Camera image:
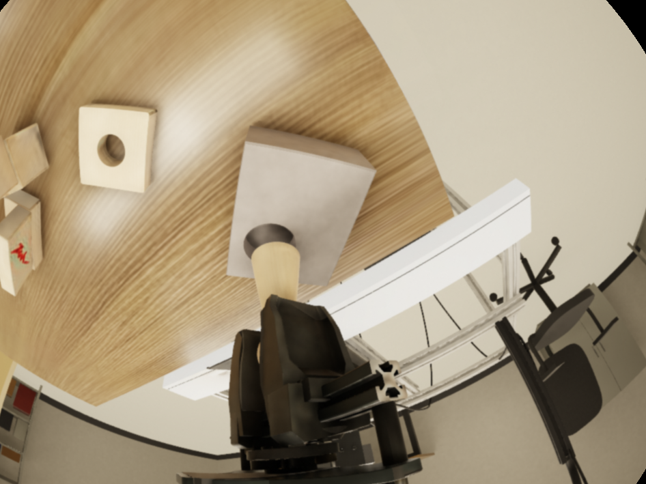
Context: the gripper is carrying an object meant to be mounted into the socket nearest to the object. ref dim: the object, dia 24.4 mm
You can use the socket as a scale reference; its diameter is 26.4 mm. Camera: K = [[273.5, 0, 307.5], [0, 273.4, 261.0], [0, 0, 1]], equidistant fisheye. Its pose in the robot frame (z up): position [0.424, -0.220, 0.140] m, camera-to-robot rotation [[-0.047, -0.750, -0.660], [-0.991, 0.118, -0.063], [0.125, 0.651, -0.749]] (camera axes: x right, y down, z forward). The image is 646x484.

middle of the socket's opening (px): (269, 245)
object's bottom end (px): (275, 258)
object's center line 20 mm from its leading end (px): (277, 291)
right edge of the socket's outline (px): (296, 244)
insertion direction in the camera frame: [-0.12, -0.65, 0.75]
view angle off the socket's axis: 37 deg
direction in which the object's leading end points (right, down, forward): [-0.12, -0.76, 0.64]
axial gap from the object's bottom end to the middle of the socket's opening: 4.7 mm
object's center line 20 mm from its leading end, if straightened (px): (277, 287)
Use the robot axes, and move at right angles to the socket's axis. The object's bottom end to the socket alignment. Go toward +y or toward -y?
+y
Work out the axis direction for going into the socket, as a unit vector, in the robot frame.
[0.00, 0.00, -1.00]
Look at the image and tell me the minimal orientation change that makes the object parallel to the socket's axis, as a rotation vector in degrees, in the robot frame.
[0, 9, 0]
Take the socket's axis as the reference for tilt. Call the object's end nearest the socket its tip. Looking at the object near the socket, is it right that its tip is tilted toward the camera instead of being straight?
Yes
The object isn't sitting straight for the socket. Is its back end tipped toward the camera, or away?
Away
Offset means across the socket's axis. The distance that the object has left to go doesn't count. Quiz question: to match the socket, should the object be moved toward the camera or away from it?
Toward it
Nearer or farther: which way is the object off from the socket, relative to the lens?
Farther
